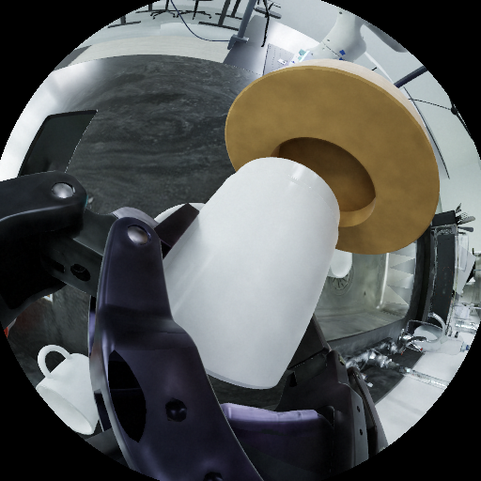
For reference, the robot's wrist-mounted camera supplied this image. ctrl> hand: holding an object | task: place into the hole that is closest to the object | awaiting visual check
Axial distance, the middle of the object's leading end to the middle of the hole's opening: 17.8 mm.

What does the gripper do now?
Swing the object's back end 4.7° to the left and 10.8° further from the camera, pivoting on its leading end. Shift the object 12.7 mm to the right and 8.9 mm nearer to the camera. Then guide it straight in.
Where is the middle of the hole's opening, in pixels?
[318, 189]
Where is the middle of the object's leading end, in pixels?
[284, 205]
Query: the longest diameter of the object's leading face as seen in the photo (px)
111
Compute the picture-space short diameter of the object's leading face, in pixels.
75
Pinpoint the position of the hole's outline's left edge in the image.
[269, 160]
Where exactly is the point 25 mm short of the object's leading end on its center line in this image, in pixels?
[267, 237]
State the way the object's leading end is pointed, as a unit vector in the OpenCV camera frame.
[0.49, -0.77, 0.41]
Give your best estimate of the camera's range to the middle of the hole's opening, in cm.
11.0 cm
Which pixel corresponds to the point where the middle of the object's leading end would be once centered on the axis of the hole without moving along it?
[307, 210]
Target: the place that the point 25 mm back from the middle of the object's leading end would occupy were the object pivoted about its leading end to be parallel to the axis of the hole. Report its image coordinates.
[262, 238]
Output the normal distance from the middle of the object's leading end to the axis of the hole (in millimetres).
15.5
